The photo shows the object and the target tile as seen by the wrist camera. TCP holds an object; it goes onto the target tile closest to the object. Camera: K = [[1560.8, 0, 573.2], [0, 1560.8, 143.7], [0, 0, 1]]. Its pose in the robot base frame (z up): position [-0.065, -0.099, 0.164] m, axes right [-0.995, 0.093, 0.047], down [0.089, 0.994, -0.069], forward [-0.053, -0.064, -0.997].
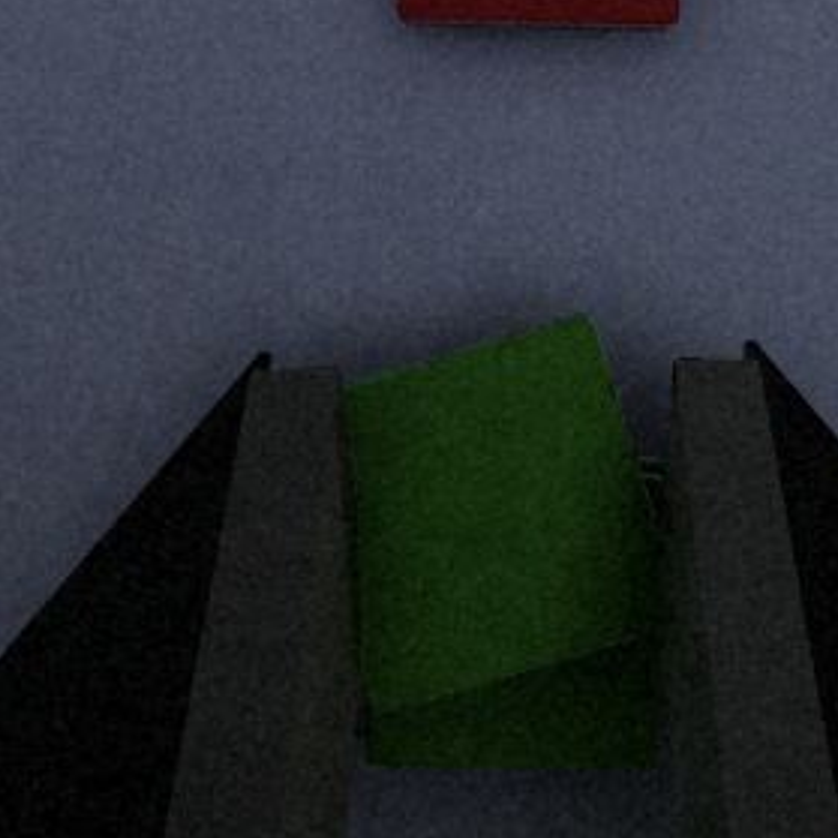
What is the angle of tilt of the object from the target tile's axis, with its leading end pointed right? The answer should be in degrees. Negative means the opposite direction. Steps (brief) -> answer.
Leading end at (481, 507)
10 mm back along its center line: (476, 559)
If it were straight, that would be at (479, 529)
The difference has a component of 3.2 px left
At about 13.89 px/mm, that's 3.2 / 13.89 = 0.2 mm
Its back end leans asin(0.2 / 10) = 1° that way, so its leading end points right
So: 1
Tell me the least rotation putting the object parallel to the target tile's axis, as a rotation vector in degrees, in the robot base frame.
[12, -2, 0]
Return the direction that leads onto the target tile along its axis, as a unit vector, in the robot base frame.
[0.00, 0.00, -1.00]
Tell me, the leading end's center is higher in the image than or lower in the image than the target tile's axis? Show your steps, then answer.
Leading end at (481, 507), target tile at (516, 620)
Gap along the axis ≈ 16.5 mm
Pushed straight on, it lands at (483, 476)
Its miss has a component of 144.2 px up in the image
Scale that way ≈ 11.44 px/mm
Offset = 144.2 / 11.44 = 12.6 mm
So: Higher
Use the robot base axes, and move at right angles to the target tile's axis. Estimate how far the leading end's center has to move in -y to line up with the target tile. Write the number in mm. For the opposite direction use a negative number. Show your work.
Move right ≈ 3.0 mm, along [-1.00, 0.09, 0.00]
Move down in the image ≈ 12.6 mm, along [0.09, 1.00, 0.00]
y: 3.0 × 0.09 + 12.6 × 1.0 = 12.9 mm
So: -12.9
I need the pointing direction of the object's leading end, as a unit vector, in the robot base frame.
[-0.04, -0.21, -0.98]
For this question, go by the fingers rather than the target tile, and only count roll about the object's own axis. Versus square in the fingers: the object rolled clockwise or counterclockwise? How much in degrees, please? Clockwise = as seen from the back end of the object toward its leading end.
16° counterclockwise
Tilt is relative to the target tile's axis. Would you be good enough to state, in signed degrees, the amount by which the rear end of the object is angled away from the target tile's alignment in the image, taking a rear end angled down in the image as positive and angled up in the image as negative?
+13°
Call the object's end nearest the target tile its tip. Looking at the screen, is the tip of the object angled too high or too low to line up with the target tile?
Too high
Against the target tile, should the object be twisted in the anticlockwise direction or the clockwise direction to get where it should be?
clockwise
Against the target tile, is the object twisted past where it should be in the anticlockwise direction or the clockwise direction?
anticlockwise
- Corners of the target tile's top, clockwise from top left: (375, 468), (666, 476), (657, 774), (362, 768)
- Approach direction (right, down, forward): [-0.05, 0.07, 1.00]
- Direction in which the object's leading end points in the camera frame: [-0.02, -0.15, 0.99]
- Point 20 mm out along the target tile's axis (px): (518, 683)
